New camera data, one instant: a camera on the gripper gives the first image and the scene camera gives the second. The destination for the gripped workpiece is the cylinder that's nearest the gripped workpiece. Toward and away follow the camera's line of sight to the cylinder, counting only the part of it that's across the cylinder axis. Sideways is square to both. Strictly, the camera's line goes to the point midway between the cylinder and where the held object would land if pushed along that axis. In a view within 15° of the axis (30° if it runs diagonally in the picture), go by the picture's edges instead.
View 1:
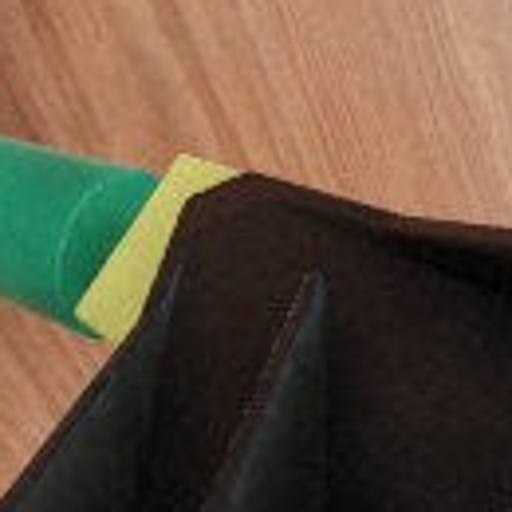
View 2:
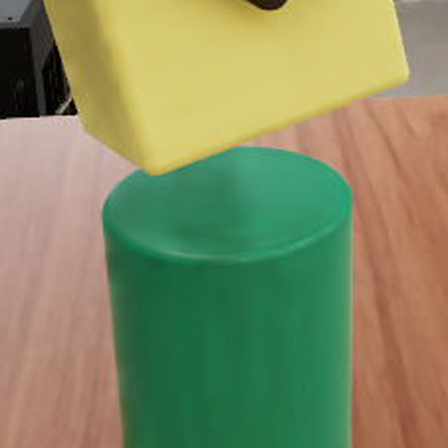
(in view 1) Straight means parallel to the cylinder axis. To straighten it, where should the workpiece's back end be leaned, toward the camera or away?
It should be leaned away from the camera.
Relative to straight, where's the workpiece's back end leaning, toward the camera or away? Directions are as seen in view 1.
It's leaning toward the camera.
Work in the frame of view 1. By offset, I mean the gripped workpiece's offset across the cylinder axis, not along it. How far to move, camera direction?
3 mm toward the camera.
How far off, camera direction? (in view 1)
3 mm too far from the camera.
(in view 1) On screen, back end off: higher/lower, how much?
Lower, 5.8°
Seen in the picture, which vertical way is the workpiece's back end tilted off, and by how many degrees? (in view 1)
Down, 5.8°
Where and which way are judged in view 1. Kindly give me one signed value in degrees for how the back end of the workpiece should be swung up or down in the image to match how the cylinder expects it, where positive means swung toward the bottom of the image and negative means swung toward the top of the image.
-5.8°
